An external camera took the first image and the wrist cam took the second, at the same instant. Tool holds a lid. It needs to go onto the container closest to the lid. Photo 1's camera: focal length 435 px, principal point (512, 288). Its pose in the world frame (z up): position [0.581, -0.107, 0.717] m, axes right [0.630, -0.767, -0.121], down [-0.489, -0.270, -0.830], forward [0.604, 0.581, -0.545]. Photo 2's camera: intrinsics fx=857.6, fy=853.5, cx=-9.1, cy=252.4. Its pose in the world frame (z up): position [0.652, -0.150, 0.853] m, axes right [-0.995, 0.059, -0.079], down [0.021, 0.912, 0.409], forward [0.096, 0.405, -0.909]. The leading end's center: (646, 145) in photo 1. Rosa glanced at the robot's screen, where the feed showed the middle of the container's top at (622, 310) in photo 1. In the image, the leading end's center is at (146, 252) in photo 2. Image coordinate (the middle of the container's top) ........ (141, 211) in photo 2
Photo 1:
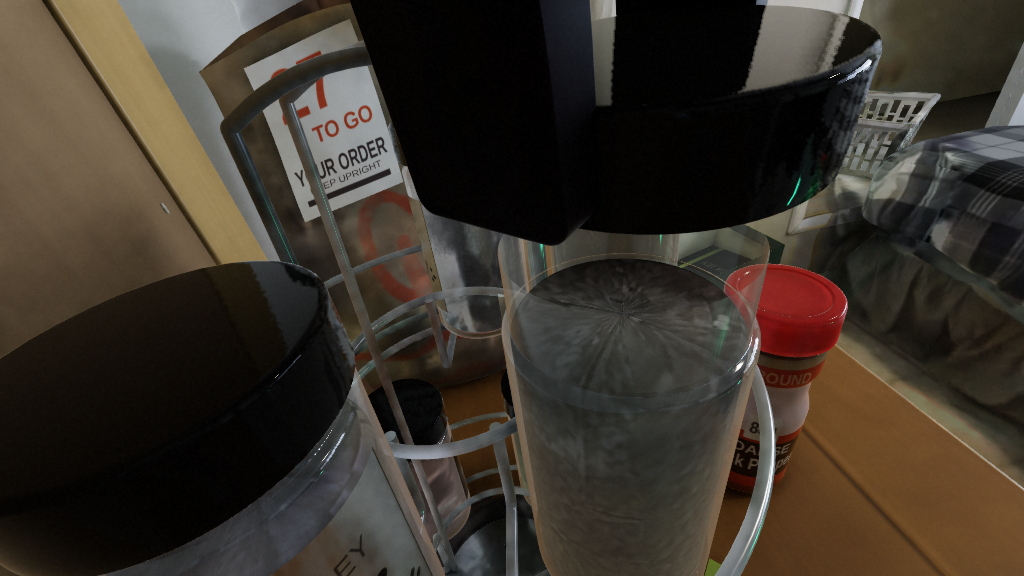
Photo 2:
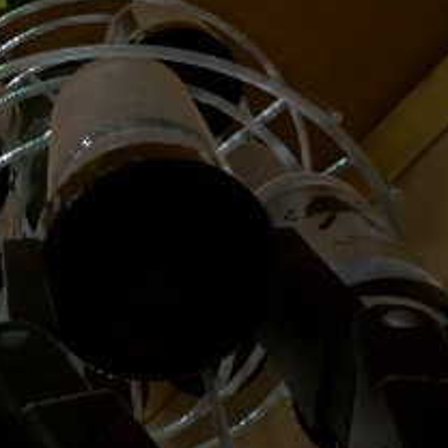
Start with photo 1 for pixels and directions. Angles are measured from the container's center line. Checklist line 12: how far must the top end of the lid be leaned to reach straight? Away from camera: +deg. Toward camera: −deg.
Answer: 7°
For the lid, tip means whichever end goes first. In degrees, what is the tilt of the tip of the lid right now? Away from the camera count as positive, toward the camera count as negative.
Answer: +7°
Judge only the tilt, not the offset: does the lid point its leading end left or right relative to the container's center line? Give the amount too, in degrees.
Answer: 0 deg
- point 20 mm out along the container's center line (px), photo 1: (624, 202)
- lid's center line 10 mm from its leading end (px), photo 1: (650, 66)
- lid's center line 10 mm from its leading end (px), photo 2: (156, 272)
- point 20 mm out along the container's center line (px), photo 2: (149, 246)
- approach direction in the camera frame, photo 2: [0.08, -0.41, 0.91]
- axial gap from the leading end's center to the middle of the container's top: 28 mm
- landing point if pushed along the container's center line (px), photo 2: (135, 201)
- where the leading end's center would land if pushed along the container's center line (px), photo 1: (638, 310)
